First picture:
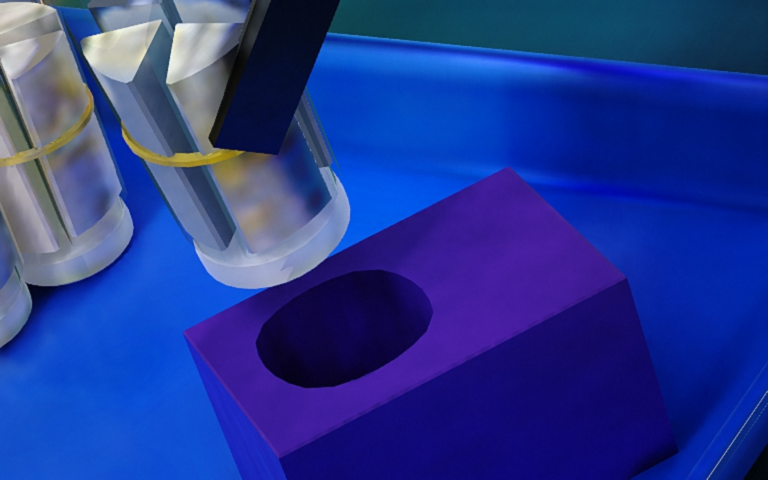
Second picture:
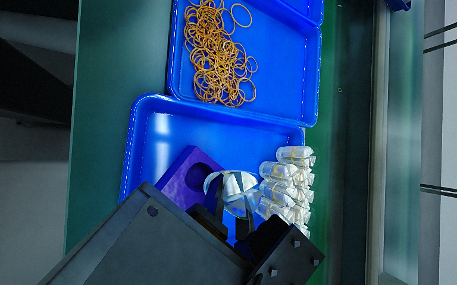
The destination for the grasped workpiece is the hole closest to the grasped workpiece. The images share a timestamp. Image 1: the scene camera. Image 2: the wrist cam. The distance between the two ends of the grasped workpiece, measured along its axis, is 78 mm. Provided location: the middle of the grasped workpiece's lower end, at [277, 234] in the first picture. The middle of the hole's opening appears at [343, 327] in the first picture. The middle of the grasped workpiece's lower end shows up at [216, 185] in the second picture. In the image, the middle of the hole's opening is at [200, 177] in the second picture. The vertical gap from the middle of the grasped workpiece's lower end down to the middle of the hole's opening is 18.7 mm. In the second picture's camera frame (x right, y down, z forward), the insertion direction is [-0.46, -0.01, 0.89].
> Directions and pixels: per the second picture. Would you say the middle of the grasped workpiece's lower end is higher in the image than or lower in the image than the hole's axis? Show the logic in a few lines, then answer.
Leading end at [216, 185], hole at [200, 177]
Gap along the axis ≈ 18.7 mm
Pushed straight in, it lands at [211, 182]
Its miss has a component of 6.6 px toward the bottom of the picture
Scale that way ≈ 0.71 px/mm
Offset = 6.6 / 0.71 = 9.3 mm
Final answer: Lower
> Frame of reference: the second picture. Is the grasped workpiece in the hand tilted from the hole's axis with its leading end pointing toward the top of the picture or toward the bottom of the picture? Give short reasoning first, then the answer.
Leading end at [216, 185]
50 mm back along its center line: [234, 191]
If it were straight, that would be at [235, 197]
The difference has a component of 6.5 px toward the top of the picture
At about 0.95 px/mm, that's 6.5 / 0.95 = 6.8 mm
Its back end leans asin(6.8 / 50) = 8° that way, so its leading end points toward the bottom of the picture
Final answer: Down
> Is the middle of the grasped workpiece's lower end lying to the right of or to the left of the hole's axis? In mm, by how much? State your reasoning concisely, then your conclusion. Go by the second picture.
Leading end at [216, 185], hole at [200, 177]
Gap along the axis ≈ 18.7 mm
Pushed straight in, it lands at [211, 182]
Its miss has a component of 11.1 px to the right
Scale that way ≈ 0.68 px/mm
Offset = 11.1 / 0.68 = 16.3 mm
Final answer: 16.3 mm right
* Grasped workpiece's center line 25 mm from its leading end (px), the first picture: [239, 157]
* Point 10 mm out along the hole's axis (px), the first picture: [331, 293]
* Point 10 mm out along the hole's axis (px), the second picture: [202, 178]
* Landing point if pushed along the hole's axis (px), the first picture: [300, 297]
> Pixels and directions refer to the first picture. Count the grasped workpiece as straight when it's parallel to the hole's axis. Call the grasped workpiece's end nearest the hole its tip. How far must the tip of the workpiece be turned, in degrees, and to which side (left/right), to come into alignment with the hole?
4 degrees, left
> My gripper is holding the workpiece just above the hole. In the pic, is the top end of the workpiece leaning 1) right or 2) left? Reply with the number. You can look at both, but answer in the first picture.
2
